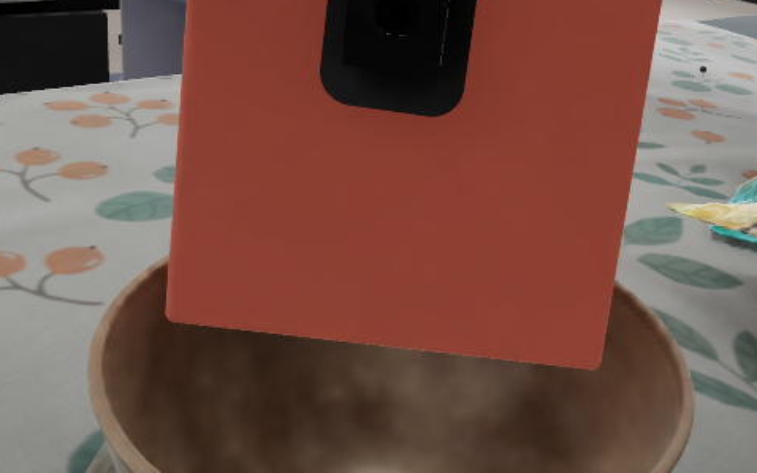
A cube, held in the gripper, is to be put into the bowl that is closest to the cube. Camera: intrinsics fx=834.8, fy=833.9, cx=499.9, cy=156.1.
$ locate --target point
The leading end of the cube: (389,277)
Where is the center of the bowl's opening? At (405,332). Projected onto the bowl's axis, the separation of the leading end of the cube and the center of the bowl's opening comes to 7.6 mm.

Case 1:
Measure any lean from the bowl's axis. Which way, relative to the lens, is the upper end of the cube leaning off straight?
Away from the lens

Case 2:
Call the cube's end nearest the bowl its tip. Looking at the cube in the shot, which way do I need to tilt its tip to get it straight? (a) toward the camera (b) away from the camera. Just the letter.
b

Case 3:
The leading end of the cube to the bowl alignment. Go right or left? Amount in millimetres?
Right, 4.4 mm

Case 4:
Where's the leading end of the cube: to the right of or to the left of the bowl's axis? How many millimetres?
Left, 4.4 mm

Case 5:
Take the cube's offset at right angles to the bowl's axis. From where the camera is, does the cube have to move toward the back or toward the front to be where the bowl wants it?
front
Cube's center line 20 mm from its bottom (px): (400,185)
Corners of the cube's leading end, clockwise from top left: (132,320), (246,211), (556,249), (598,373)
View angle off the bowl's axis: 57°
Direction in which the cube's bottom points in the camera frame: [-0.14, 0.97, 0.18]
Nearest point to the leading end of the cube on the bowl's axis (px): (408,299)
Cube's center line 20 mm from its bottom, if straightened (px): (398,190)
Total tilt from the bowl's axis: 10°
